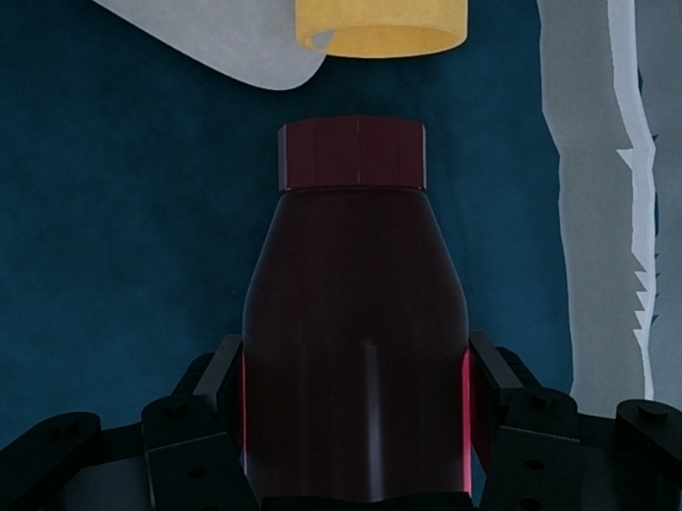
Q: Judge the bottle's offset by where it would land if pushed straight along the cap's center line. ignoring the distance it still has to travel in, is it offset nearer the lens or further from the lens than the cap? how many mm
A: nearer the lens, 4 mm

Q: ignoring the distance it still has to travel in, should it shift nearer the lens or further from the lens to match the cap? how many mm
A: further from the lens, 4 mm

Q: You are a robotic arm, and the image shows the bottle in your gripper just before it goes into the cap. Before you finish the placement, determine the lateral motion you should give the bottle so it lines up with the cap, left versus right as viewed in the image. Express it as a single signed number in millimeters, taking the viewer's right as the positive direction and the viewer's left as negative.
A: +7 mm

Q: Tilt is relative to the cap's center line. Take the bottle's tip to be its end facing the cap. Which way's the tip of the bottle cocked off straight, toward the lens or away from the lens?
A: Away

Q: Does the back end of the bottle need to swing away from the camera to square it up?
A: Yes
